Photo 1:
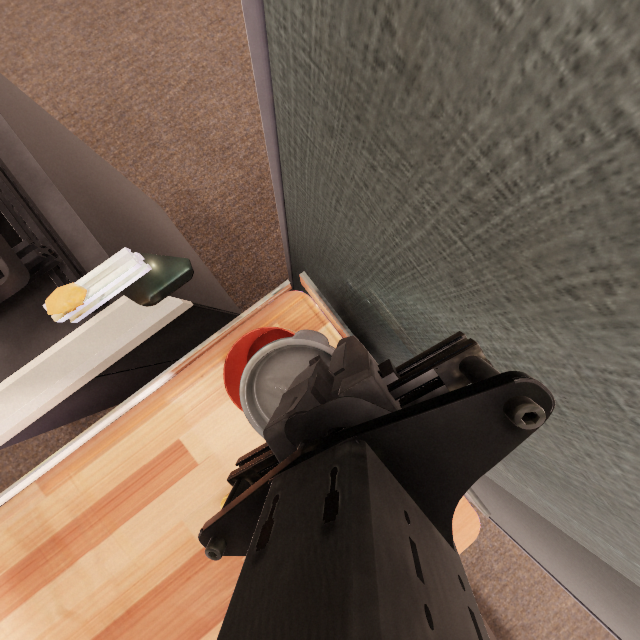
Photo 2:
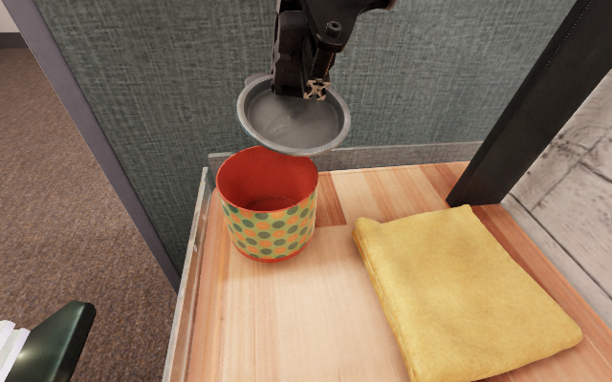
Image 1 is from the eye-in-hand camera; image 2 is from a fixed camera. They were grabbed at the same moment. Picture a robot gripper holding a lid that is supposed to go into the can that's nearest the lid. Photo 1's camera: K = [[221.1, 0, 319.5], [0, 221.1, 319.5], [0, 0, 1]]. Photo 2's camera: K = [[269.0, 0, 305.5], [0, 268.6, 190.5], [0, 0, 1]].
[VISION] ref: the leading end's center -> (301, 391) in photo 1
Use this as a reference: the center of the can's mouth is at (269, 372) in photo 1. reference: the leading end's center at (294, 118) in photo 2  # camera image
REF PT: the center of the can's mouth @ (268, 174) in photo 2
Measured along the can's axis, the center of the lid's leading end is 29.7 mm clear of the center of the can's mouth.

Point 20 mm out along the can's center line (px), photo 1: (263, 378)
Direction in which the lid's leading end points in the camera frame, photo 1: [0.09, -0.18, 0.98]
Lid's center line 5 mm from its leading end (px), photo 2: (295, 111)
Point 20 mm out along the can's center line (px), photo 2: (265, 148)
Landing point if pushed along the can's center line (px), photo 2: (293, 157)
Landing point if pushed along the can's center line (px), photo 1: (303, 379)
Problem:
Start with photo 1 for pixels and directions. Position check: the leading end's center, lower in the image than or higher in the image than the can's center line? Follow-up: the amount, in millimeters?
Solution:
5 mm lower
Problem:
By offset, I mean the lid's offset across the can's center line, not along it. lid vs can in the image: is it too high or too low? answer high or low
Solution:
low
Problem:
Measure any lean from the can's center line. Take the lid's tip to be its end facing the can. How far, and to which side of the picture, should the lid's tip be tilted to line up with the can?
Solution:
8° to the left
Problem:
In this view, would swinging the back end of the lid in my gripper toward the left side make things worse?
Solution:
Yes
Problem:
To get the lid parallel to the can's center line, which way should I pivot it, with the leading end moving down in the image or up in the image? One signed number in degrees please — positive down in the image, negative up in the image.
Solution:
13
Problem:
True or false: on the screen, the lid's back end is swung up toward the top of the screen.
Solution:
False
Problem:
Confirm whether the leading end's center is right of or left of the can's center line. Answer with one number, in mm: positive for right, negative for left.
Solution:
23
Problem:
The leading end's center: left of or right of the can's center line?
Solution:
Right
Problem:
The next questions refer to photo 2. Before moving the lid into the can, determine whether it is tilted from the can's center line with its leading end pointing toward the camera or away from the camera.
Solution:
Away
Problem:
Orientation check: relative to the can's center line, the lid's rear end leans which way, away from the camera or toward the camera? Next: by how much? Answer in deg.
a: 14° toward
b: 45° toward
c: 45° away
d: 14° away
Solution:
a
